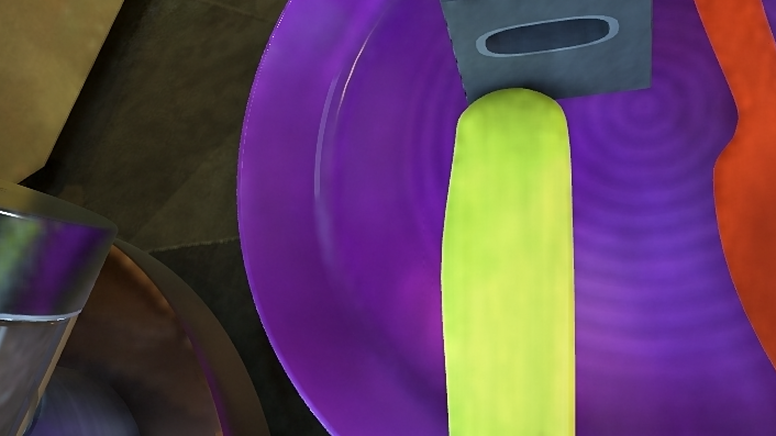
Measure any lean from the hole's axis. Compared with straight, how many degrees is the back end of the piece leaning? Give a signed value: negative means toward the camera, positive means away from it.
-5.3°

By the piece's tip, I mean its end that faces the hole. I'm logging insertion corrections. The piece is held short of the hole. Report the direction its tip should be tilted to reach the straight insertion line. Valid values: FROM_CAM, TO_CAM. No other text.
TO_CAM

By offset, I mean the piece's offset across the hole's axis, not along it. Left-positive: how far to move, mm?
-7 mm

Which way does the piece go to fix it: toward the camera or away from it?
Toward the camera, 12 mm.

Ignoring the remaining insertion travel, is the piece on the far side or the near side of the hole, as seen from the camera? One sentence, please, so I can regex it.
It is on the far side.
